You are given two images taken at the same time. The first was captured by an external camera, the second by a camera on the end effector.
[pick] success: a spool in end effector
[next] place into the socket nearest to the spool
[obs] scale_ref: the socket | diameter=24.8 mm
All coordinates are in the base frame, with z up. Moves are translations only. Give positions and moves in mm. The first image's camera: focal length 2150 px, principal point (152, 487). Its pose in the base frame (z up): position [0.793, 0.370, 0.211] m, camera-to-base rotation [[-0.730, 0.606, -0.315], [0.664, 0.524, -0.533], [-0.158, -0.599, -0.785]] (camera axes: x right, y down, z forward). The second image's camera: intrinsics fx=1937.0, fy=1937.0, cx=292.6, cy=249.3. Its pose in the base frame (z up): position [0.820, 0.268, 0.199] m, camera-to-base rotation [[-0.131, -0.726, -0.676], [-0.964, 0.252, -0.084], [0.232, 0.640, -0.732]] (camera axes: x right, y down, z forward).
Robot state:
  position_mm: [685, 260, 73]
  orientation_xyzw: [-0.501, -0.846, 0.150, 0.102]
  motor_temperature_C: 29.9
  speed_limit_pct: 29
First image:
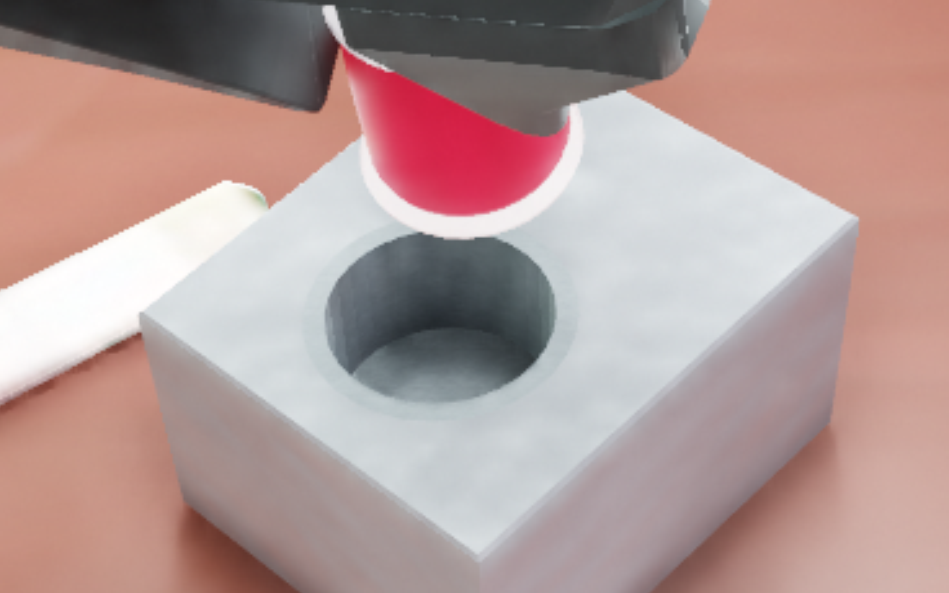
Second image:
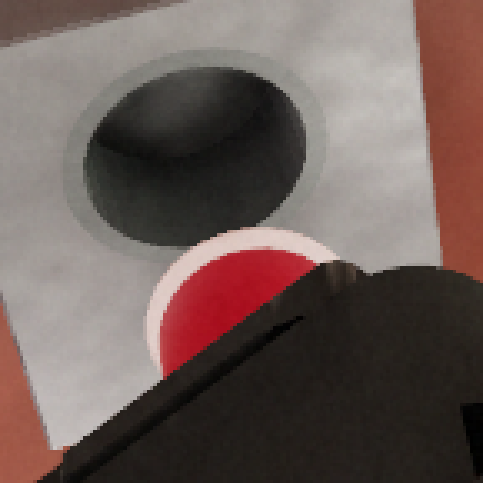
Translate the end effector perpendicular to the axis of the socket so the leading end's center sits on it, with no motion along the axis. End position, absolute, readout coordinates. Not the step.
[692, 261, 73]
